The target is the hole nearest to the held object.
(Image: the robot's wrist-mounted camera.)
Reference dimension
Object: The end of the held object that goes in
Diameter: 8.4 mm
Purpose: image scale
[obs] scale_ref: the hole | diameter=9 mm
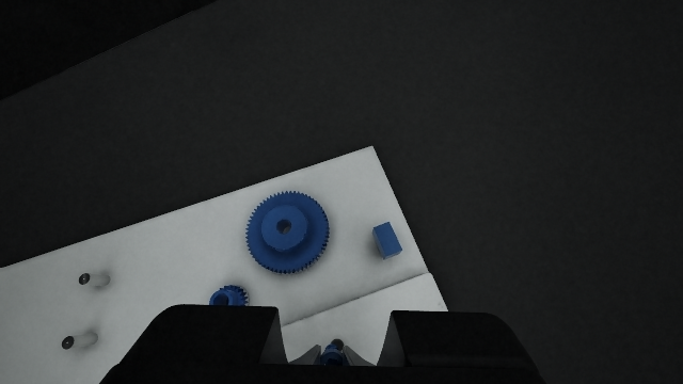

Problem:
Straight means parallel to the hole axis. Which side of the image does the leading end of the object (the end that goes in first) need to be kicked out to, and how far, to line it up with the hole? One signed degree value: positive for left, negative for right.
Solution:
-3.6°
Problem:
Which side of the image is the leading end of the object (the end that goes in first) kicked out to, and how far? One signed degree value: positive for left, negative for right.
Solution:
3.6°
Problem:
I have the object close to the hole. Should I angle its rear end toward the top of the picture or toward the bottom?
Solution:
Top
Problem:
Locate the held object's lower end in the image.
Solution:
(331, 351)
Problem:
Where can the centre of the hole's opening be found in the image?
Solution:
(337, 346)
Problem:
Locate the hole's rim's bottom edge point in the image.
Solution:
(337, 354)
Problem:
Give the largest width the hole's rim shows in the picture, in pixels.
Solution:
16
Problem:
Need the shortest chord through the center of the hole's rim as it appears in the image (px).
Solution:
14
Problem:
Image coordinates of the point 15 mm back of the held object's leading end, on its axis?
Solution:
(331, 358)
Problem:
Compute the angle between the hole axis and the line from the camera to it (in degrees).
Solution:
8.1
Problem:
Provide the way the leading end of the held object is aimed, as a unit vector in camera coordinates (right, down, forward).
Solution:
[-0.02, 0.29, 0.96]
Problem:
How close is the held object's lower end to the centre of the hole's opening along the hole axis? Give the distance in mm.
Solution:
Unclear when looking along the axis: about 12 to 34 mm. A side view would help.
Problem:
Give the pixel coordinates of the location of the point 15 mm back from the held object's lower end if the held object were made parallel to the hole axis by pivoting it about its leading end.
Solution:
(329, 356)
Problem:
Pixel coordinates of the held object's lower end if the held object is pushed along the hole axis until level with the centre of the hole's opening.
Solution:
(333, 347)
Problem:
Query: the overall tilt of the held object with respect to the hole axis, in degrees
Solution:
5.3
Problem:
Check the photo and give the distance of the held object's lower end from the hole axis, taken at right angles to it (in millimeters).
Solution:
2
